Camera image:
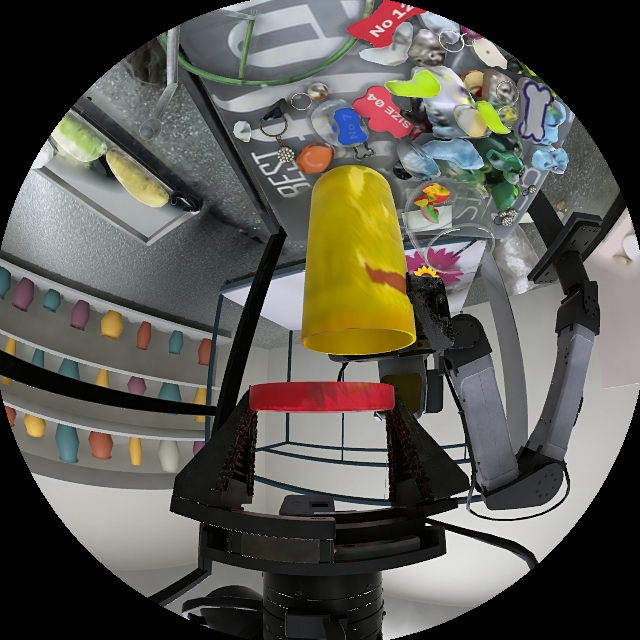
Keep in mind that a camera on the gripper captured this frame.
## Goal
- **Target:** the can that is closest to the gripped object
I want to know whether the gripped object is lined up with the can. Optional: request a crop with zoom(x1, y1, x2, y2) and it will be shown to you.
zoom(160, 160, 530, 530)
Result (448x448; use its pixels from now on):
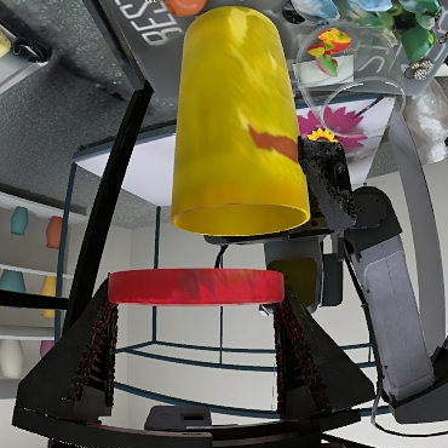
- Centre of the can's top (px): (240, 223)
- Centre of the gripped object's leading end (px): (196, 280)
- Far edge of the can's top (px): (236, 236)
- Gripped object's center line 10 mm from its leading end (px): (196, 300)
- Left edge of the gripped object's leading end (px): (115, 279)
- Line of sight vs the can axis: 77.1 deg
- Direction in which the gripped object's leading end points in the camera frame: [0.00, -0.91, 0.41]
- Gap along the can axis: 34 mm
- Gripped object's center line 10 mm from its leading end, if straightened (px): (195, 300)
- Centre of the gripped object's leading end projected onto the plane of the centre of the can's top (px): (197, 216)
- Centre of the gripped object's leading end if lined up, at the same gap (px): (241, 281)

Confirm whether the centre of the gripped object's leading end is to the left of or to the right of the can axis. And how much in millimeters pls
Left, 24 mm

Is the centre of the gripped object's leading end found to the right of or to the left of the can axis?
Left

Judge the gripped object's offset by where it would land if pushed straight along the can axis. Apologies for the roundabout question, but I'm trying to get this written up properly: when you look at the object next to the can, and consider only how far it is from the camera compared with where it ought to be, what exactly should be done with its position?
Move it farther from the camera

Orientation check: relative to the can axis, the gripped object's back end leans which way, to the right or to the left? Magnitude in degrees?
Right, 1.4 deg

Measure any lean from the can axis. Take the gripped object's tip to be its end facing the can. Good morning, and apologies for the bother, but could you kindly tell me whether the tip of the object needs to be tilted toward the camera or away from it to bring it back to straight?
Toward
